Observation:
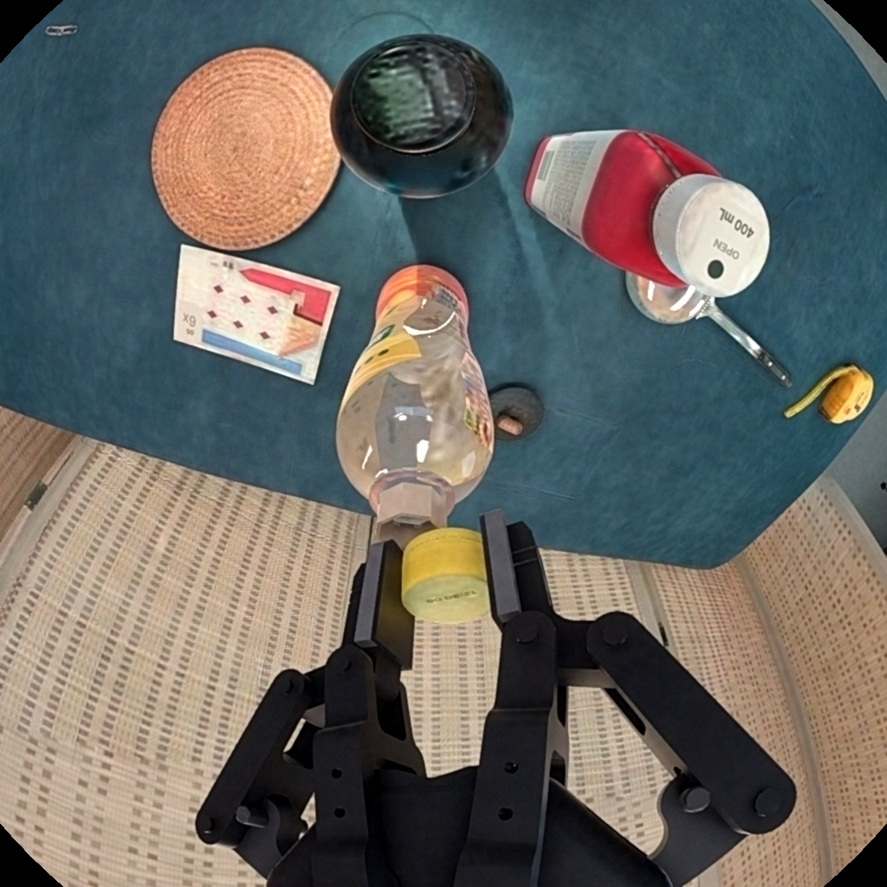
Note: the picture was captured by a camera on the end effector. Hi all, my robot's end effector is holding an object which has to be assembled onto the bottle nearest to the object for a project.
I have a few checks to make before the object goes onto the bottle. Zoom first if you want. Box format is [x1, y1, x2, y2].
[310, 460, 550, 700]
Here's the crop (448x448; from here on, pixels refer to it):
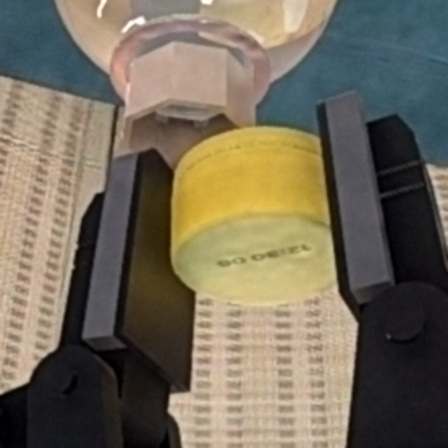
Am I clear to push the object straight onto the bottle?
No. Swing the object's tail end 3° away from the camera, pivoting on its leading end. Shift the object 13 mm left. Then push it straight on.
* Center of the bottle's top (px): (186, 141)
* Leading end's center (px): (261, 182)
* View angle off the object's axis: 53°
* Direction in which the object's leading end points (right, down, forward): [-0.03, -0.60, 0.80]
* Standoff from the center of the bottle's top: 9 mm
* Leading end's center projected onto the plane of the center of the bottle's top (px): (260, 141)
